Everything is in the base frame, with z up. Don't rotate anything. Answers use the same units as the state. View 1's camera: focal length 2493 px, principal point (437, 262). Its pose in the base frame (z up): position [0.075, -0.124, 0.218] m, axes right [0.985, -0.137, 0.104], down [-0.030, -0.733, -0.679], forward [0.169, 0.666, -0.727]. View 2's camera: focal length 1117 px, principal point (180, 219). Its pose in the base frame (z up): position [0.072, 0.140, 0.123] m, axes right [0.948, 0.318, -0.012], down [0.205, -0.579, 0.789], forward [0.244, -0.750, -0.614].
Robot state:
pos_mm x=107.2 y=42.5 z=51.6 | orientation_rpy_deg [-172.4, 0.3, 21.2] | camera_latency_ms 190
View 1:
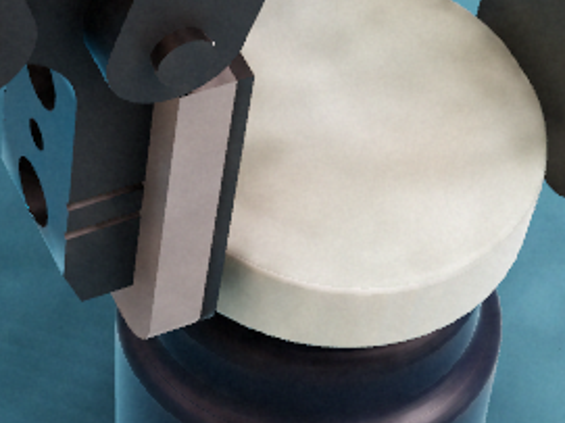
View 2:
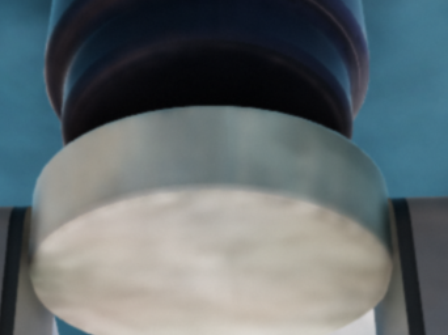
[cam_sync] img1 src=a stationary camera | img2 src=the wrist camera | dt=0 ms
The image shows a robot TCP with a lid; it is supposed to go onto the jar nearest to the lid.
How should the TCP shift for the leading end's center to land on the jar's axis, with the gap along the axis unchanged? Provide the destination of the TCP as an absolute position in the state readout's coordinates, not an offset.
x=106.7 y=42.8 z=51.6
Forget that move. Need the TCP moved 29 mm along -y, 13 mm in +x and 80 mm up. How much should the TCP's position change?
x=13.0 y=-29.0 z=80.0
